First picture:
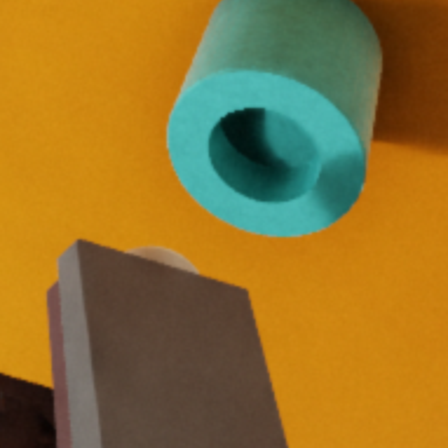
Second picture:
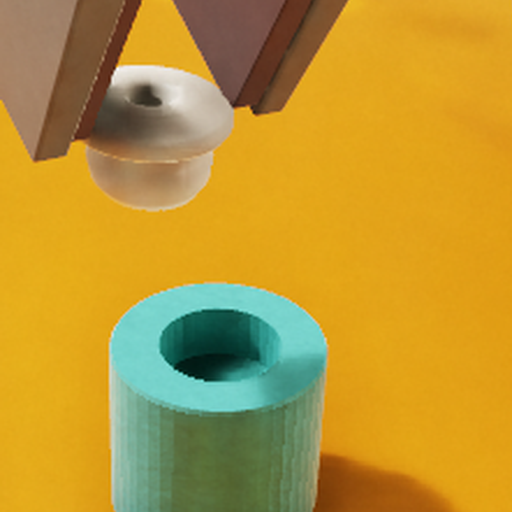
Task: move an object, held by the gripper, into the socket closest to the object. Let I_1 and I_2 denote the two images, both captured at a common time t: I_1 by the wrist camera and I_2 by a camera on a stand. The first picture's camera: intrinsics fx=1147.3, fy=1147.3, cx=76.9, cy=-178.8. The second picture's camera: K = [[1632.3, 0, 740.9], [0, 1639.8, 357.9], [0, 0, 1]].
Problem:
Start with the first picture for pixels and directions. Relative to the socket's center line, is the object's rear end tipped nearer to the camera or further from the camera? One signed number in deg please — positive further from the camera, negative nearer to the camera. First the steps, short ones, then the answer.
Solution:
If it were straight, the object would be seen about 45° from end-on
It's seen about 45° from end-on
Its rear end leans 45 - 45 = 0°
=> 0
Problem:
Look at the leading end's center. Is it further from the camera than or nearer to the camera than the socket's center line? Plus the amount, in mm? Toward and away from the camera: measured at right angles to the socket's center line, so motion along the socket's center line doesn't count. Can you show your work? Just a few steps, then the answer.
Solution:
The first picture: leading end at (161, 283), socket at (263, 156)
The second picture: leading end at (150, 185), socket at (220, 344)
Let g be the gap along the axis, d the offset away from the first picture's camera, and s the offset to the right in the first picture
s ≈ -6.8 mm
In the first picture it looks 16.5 mm out along the axis: 0.62 g + 0.78 d + 0.03 s = 16.5
In the second picture it looks 17.2 mm out along the axis: 0.78 g - 0.51 d - 0.36 s = 17.2
Solving: g = 21.7 mm, d = 4.2 mm
=> Further, 4.2 mm
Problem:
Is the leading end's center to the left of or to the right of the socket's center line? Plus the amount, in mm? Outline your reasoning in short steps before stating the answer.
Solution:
Leading end at (161, 283), socket at (263, 156)
Gap along the axis ≈ 21.5 mm
Pushed straight in, it lands at (203, 162)
Its miss has a component of 55.4 px to the left
Scale that way ≈ 8.14 px/mm
Offset = 55.4 / 8.14 = 6.8 mm
=> Left, 6.8 mm
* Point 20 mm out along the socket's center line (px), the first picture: (232, 268)
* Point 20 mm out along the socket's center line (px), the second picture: (225, 204)
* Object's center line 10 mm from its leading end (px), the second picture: (150, 106)
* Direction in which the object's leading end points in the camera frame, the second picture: [-0.21, 0.79, 0.58]
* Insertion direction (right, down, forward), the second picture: [-0.22, 0.78, 0.59]
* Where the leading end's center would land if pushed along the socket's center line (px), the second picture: (150, 339)
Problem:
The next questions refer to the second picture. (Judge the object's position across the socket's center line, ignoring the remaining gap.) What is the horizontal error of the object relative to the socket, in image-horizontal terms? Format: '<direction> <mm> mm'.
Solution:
left 8.0 mm
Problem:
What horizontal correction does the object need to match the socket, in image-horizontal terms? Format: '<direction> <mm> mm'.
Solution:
right 8.0 mm
